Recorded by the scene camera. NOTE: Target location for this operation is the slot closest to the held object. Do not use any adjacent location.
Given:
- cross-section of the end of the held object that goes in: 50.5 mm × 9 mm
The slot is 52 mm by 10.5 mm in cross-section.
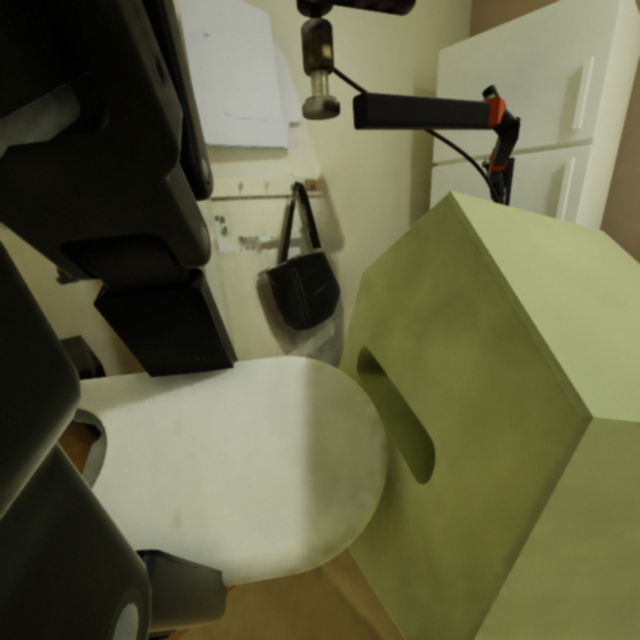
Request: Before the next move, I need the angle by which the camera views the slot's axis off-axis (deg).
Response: 65.3°

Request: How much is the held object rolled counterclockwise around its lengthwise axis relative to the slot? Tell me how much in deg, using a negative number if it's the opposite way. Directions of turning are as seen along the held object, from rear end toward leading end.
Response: -28.6

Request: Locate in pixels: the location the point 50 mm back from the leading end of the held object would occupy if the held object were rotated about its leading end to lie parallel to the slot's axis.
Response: x=172, y=412

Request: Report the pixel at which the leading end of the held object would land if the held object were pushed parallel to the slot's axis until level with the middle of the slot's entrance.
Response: x=385, y=429

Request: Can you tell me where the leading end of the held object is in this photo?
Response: x=383, y=429

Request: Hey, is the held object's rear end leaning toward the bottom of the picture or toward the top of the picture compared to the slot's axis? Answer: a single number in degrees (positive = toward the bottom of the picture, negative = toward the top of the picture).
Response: 12.3

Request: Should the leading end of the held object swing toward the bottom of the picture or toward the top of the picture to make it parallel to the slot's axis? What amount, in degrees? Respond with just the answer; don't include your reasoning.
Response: down, 12.3°

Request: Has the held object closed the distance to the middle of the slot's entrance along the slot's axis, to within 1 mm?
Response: yes

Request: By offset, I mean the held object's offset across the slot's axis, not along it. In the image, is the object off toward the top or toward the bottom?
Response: Bottom

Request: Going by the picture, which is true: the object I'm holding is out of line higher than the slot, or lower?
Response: lower

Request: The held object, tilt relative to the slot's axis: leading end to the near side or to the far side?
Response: near side

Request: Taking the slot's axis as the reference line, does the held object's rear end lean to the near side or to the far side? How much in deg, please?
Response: far side, 9.6°

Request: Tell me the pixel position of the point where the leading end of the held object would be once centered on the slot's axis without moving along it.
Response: x=383, y=396

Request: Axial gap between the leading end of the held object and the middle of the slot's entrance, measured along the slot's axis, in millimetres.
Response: 0 mm

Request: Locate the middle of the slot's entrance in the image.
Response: x=384, y=396

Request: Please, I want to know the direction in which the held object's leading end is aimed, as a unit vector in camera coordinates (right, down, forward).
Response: [0.99, -0.10, 0.10]
